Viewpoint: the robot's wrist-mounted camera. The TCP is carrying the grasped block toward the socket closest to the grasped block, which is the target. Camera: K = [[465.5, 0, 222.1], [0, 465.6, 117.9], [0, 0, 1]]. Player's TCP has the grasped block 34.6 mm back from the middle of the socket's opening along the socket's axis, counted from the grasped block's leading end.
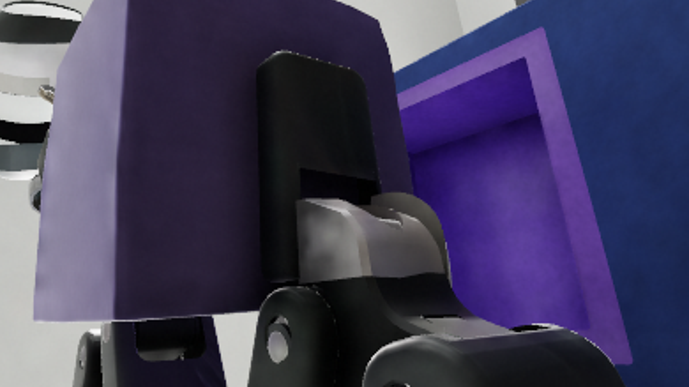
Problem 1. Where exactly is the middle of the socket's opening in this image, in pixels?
[436, 203]
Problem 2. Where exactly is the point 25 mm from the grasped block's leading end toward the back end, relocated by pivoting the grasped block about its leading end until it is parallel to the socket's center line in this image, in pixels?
[233, 153]
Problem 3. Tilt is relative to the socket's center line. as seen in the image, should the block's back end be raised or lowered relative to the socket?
it should be raised.
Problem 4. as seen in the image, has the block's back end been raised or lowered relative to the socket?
it's been lowered.
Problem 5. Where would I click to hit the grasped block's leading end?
[314, 175]
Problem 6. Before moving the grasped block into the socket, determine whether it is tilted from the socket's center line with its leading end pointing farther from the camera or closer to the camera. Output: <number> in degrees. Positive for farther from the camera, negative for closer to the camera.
2.6
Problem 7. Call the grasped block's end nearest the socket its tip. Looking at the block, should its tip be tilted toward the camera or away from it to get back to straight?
toward
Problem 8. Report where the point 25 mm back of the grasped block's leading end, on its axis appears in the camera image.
[232, 165]
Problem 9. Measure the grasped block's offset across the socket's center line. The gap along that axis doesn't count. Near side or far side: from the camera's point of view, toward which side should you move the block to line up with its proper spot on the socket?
Near side
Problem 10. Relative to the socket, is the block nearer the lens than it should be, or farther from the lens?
Farther
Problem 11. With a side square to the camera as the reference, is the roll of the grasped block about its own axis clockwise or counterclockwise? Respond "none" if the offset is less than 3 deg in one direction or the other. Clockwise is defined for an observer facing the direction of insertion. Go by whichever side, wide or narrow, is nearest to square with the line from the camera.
counterclockwise
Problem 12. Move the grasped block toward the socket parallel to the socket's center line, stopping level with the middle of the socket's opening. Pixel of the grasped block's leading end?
[405, 200]
